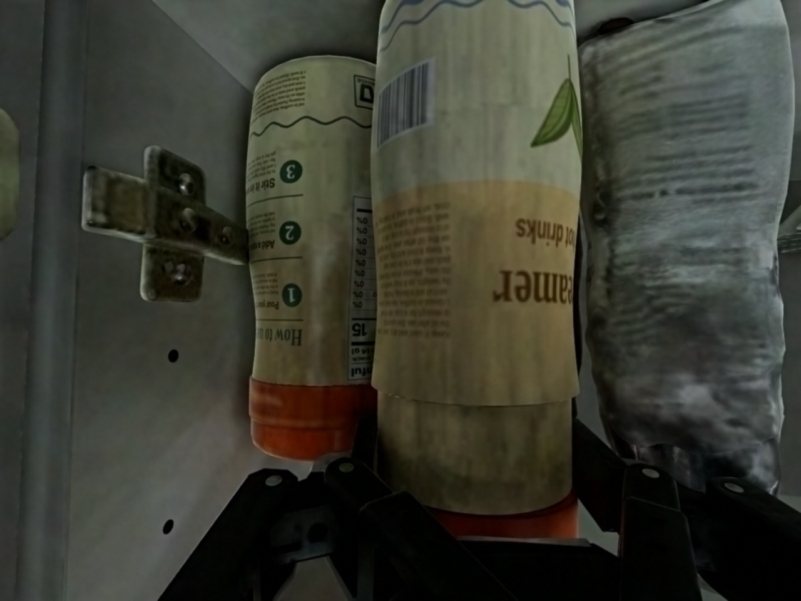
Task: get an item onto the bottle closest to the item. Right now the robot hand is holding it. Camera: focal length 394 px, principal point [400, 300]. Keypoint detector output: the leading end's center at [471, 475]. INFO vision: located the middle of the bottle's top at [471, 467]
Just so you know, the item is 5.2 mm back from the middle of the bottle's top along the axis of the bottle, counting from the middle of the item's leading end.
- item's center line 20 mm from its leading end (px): [470, 530]
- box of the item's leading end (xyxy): [374, 449, 577, 517]
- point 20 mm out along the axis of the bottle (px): [471, 523]
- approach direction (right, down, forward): [0.01, -1.00, 0.04]
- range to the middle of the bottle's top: 15.8 cm
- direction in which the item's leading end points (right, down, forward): [0.04, -0.99, 0.12]
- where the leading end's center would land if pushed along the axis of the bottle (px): [471, 461]
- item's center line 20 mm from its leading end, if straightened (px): [471, 528]

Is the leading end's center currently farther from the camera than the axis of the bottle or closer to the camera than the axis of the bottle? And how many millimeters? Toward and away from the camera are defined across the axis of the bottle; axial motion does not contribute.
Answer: farther, 6 mm

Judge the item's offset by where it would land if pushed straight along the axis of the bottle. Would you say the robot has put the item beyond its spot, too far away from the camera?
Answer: Yes

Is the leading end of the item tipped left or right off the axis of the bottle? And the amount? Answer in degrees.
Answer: right, 1°

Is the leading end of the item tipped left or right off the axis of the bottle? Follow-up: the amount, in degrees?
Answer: right, 1°

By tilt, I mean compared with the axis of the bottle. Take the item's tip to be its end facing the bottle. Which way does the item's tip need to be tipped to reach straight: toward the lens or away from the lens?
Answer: Toward the lens, by 5°.

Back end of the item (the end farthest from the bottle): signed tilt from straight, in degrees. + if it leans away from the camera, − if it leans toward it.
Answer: -5°

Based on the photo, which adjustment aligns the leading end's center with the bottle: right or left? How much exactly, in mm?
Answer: 0 mm
